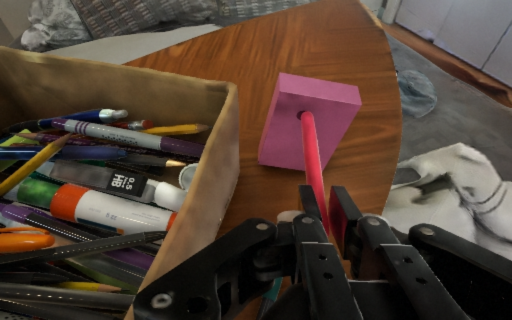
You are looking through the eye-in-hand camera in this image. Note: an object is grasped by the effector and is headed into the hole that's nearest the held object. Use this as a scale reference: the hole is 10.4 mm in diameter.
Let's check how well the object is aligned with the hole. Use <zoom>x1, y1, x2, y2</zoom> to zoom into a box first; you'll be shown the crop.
<zoom>270, 70, 370, 170</zoom>
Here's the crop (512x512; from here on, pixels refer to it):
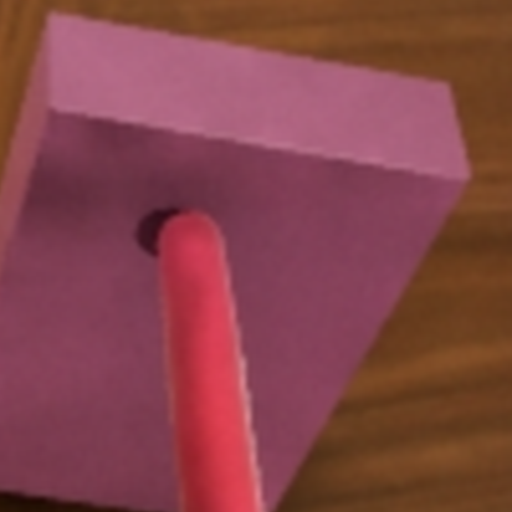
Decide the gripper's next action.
Tilt the object's tail end 4° to the far side, pivoting on its leading end. Move the object 3 mm left and 10 mm to the far side. Then slide it straight in.
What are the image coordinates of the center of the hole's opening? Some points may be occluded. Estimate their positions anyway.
[170, 233]
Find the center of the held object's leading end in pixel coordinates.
[188, 229]
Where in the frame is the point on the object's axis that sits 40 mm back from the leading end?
[212, 434]
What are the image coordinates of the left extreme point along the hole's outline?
[135, 236]
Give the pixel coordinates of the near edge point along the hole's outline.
[168, 207]
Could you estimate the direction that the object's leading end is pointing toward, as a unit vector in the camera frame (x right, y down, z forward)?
[0.04, -0.73, 0.68]
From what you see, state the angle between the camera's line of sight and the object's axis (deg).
39°
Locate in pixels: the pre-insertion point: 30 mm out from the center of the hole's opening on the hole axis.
[180, 384]
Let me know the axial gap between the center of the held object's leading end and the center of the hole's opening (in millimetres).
10 mm
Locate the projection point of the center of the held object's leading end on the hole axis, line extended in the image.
[173, 278]
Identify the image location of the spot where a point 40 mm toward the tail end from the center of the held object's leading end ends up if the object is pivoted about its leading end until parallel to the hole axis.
[205, 449]
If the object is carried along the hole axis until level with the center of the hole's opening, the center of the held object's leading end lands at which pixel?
[184, 183]
